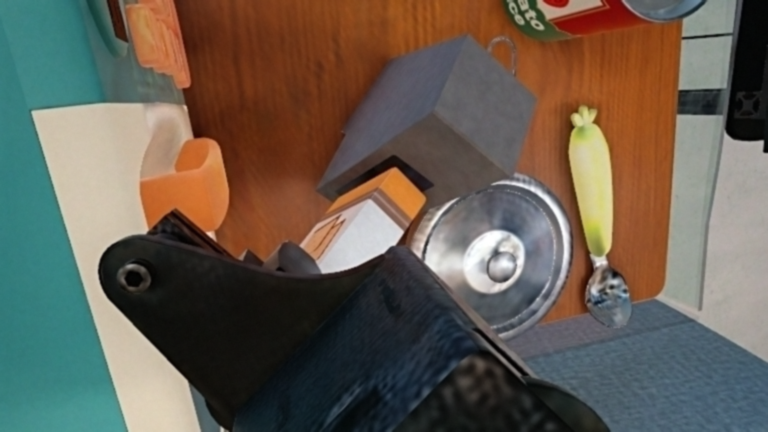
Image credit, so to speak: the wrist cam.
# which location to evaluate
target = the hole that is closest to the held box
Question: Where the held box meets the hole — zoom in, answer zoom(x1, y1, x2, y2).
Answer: zoom(270, 110, 480, 320)
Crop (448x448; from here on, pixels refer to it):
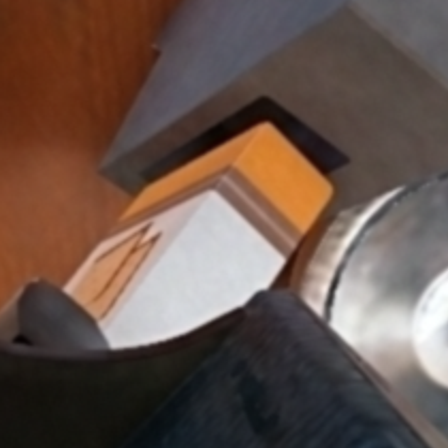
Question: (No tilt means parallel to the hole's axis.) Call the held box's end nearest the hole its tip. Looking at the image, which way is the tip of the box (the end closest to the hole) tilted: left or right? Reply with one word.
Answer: right
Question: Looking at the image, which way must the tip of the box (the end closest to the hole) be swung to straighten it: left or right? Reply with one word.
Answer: left
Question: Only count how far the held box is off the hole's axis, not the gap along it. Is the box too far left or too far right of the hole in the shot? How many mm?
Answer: Right, 1.2 mm
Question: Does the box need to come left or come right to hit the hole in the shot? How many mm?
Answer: Left, 1.2 mm
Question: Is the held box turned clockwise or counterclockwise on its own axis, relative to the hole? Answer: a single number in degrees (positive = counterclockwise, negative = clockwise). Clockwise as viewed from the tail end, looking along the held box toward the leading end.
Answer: 0
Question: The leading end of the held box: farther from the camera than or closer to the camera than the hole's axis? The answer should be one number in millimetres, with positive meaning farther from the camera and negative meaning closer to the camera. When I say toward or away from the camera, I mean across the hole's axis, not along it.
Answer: -5.4
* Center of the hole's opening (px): (235, 168)
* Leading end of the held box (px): (235, 185)
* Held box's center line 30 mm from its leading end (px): (145, 303)
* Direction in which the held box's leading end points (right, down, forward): [0.52, -0.71, 0.48]
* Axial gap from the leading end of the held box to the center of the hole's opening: 6.5 mm
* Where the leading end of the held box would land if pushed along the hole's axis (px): (247, 158)
